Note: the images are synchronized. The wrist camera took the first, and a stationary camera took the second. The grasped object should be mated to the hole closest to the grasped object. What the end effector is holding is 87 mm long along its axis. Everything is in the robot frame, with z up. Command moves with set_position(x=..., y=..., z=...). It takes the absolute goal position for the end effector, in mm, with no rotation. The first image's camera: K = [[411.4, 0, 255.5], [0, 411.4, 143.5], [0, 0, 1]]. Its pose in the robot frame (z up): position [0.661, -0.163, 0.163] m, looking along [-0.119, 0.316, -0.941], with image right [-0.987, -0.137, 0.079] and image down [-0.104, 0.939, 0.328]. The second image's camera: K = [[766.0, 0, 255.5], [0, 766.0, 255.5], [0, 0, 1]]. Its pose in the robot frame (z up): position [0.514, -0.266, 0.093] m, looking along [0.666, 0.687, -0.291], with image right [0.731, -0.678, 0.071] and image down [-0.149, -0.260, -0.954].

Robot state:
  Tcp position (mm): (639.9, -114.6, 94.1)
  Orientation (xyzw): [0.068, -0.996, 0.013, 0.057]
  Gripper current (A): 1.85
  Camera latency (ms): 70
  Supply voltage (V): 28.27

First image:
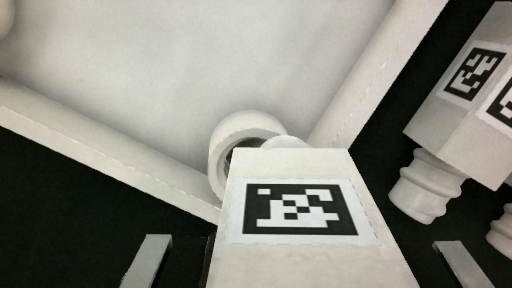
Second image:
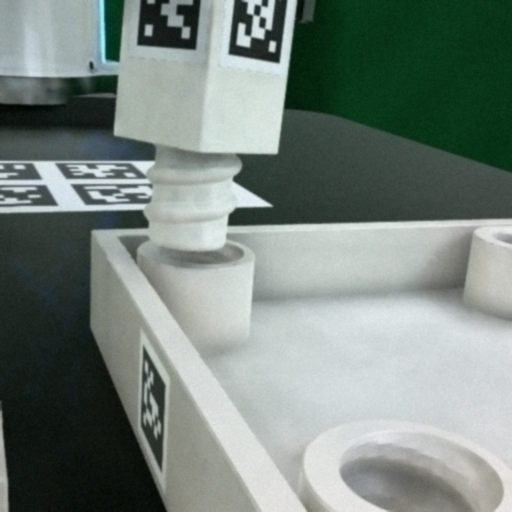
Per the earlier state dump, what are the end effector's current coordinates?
(639.9, -114.6, 94.1)
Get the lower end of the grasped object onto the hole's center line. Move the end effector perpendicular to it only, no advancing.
set_position(x=649.8, y=-108.9, z=94.1)
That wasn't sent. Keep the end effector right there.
set_position(x=639.9, y=-114.6, z=94.1)
